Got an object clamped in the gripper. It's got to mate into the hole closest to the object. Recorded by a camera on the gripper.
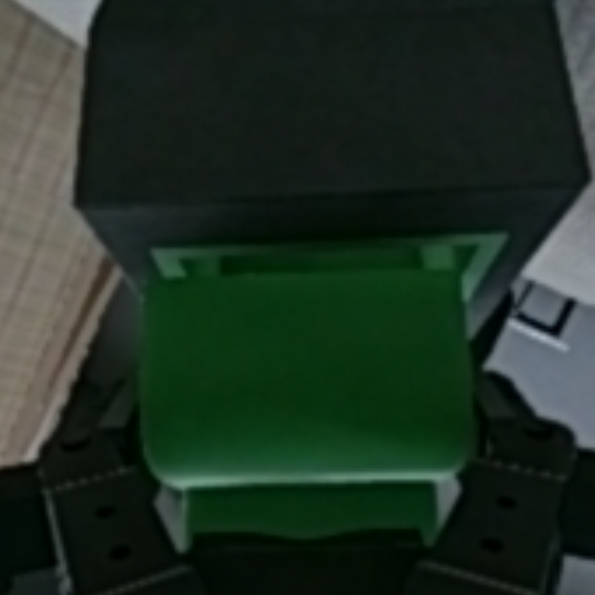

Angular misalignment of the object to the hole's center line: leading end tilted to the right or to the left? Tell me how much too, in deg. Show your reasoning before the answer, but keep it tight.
Leading end at (304, 323)
30 mm back along its center line: (307, 449)
If it were straight, that would be at (309, 449)
The difference has a component of 2.2 px to the left
At about 4.42 px/mm, that's 2.2 / 4.42 = 0.5 mm
Its tail end leans asin(0.5 / 30) = 1° that way, so its leading end points to the right
Answer: 1° right
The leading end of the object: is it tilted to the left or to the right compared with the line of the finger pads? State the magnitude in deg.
0°
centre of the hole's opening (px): (325, 302)
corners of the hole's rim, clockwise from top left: (175, 258), (480, 244), (430, 333), (218, 342)
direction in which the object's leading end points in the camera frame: [-0.02, -0.94, 0.35]
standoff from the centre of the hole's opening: 8.2 mm
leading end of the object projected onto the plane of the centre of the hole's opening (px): (302, 291)
